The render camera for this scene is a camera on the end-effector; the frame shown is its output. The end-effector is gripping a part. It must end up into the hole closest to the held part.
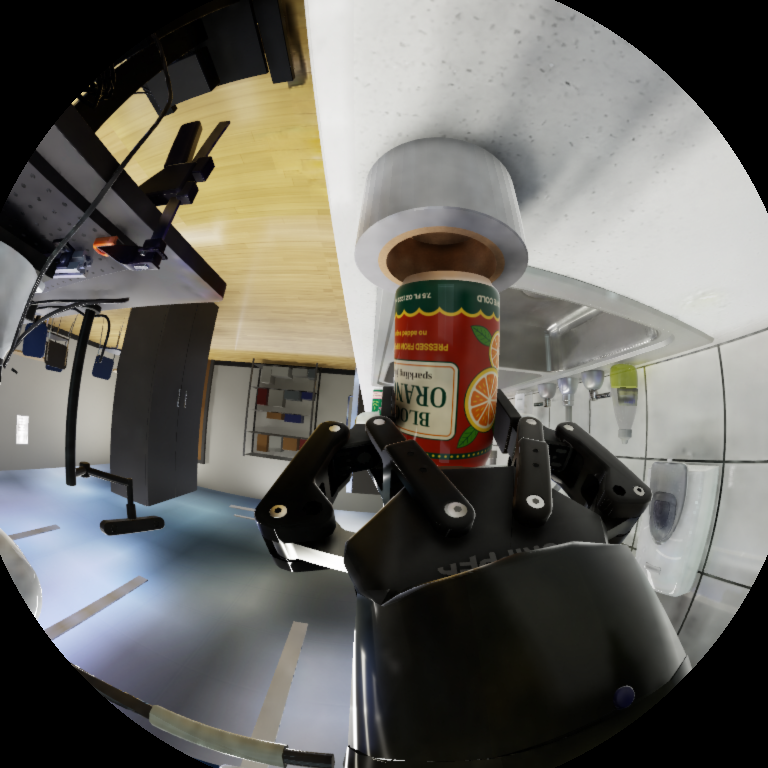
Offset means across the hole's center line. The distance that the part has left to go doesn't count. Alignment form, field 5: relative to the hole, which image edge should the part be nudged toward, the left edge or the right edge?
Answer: Left edge
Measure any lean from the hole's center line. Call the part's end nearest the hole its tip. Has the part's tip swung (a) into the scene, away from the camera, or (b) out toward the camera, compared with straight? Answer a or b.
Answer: b
